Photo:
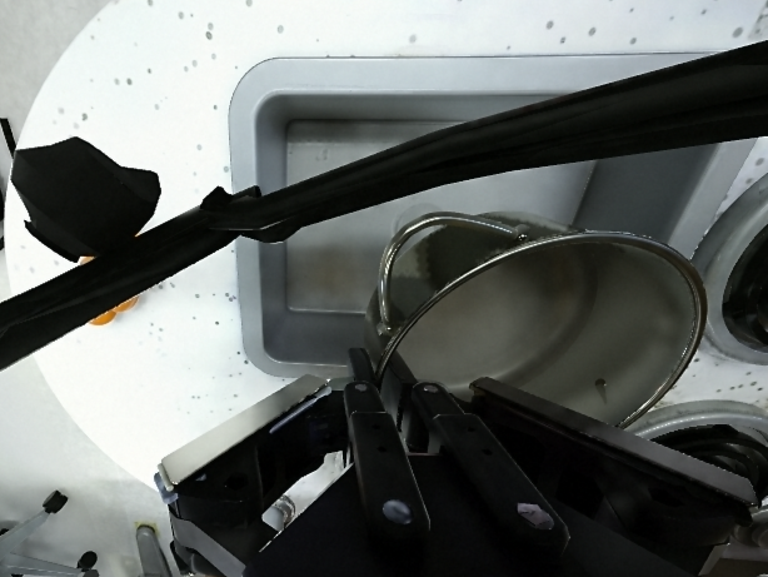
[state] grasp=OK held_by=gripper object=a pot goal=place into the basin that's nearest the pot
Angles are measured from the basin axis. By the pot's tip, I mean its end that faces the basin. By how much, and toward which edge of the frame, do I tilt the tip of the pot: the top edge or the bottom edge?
4° toward the bottom edge
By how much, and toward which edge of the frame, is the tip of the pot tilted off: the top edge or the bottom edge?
4° toward the top edge
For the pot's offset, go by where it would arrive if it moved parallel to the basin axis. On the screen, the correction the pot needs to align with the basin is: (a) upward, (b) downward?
(a) upward
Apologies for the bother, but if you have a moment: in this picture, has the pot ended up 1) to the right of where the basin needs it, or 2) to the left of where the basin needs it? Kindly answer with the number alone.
1
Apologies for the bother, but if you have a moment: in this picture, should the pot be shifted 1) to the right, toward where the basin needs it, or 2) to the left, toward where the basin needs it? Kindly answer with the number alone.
2
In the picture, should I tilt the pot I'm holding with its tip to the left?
No
